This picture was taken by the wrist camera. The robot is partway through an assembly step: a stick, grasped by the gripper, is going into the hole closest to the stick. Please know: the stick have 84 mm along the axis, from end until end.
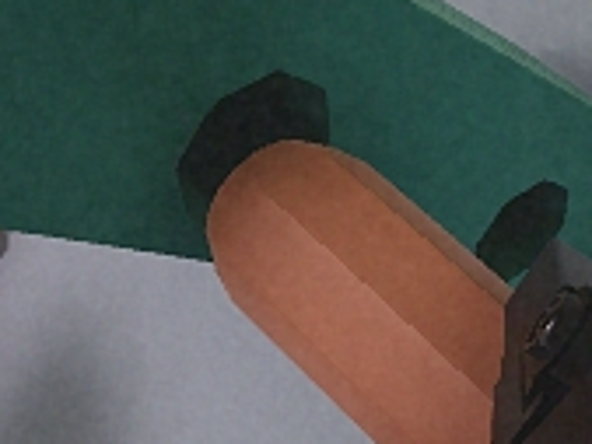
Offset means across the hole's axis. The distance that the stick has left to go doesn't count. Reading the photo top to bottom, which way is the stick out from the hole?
Toward the bottom
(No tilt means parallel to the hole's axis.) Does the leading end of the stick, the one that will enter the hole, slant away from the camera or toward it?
toward
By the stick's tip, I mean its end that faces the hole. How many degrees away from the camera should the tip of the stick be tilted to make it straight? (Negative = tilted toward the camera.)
11°
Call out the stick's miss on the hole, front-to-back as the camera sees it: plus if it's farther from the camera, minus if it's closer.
-4 mm
